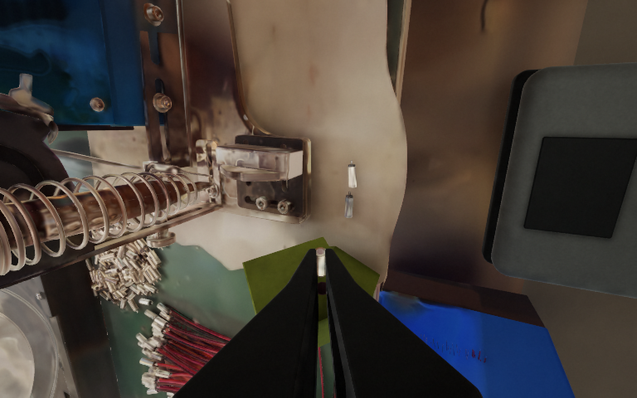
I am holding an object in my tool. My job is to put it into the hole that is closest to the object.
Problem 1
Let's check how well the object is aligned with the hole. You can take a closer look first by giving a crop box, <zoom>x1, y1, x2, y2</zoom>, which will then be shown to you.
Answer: <zoom>270, 210, 370, 310</zoom>
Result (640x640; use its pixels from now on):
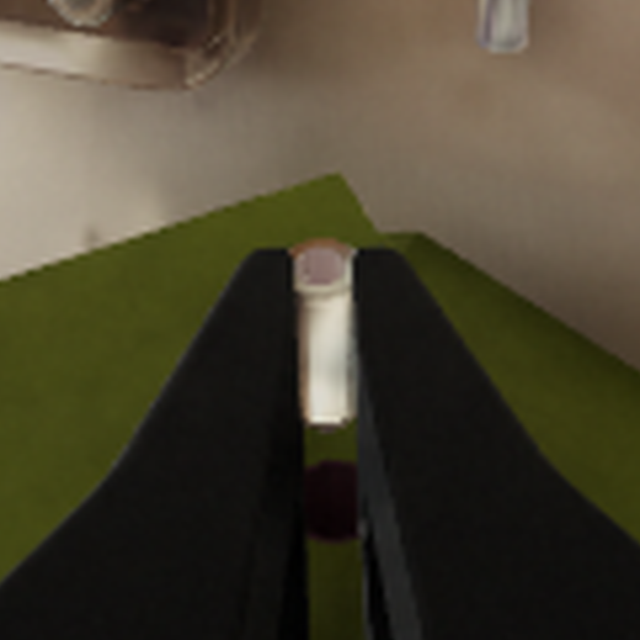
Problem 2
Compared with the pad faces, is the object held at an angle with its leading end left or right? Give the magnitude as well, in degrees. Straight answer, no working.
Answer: 0 degrees
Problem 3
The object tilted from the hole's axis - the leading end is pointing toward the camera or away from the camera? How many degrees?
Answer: 2 degrees away
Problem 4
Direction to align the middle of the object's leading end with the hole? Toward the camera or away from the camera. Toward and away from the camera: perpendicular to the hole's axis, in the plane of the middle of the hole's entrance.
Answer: away
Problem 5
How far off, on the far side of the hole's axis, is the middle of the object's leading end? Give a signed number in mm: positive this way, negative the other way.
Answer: -1.8
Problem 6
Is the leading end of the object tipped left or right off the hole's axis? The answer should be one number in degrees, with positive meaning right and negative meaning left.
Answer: 0
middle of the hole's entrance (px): [334, 500]
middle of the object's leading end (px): [327, 427]
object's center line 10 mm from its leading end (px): [323, 334]
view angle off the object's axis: 35 degrees
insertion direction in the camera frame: [0.03, 0.80, 0.60]
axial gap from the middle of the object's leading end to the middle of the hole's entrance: 10.8 mm
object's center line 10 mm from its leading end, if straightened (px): [323, 330]
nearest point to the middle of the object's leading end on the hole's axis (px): [330, 405]
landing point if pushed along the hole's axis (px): [331, 522]
